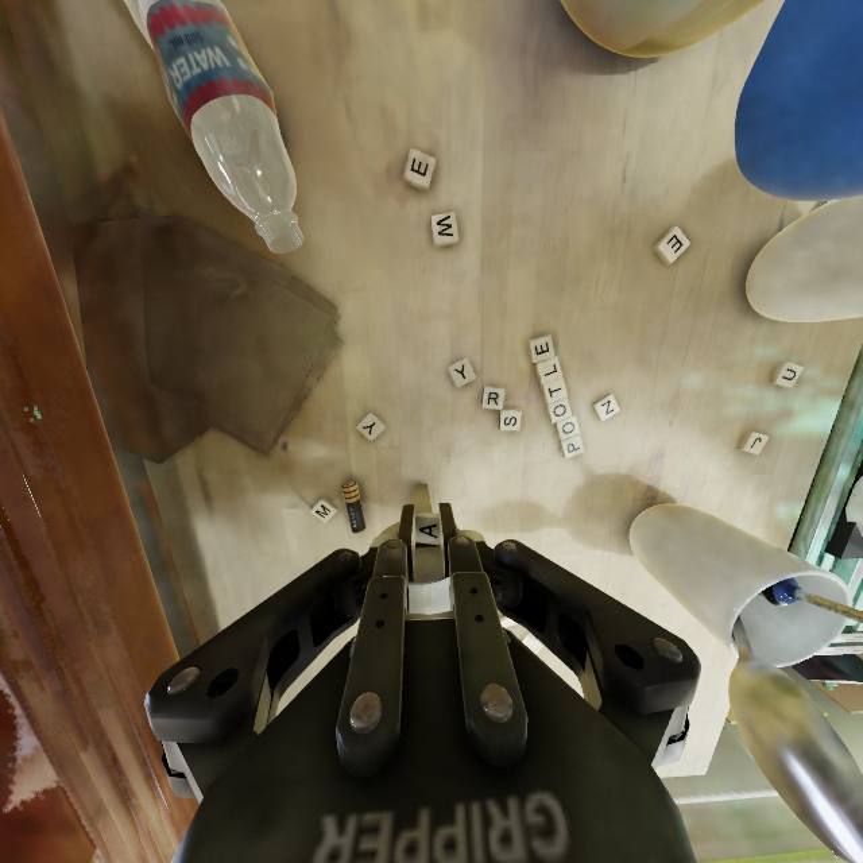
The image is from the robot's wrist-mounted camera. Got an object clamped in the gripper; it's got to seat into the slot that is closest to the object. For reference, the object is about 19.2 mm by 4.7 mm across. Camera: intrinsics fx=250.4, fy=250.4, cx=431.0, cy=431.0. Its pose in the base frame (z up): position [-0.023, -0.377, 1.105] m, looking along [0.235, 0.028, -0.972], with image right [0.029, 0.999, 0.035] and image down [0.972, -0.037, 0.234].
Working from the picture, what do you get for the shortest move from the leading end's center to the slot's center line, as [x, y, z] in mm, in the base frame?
[0.0, -5.4, -3.0]
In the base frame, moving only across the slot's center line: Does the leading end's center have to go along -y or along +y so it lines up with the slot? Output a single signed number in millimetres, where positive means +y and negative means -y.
-5.4
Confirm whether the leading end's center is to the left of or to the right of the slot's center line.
right
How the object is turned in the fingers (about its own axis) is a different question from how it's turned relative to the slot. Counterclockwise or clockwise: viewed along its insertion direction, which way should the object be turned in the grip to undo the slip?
It should be turned counterclockwise in the grip.
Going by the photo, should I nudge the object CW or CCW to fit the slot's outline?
Nudge it 13° CCW.
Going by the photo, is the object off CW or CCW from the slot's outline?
It's off 13° CW.
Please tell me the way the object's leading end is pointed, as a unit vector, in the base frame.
[1.00, 0.00, -0.03]
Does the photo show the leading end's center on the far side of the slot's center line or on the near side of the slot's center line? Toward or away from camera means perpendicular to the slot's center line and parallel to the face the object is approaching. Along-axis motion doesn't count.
near side
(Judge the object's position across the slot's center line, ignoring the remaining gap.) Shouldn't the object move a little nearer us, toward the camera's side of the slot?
No
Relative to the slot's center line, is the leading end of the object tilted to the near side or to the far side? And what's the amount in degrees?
far side, 2 degrees
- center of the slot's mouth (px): x=420, y=544
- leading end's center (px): x=428, y=542
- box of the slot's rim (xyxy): [403, 540, 436, 548]
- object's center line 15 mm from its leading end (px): x=427, y=520
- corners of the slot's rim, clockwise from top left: x=404, y=541, x=435, y=540, x=436, y=546, x=403, y=548
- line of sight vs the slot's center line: 52 degrees
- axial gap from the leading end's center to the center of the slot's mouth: 3.5 mm
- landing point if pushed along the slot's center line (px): x=428, y=547
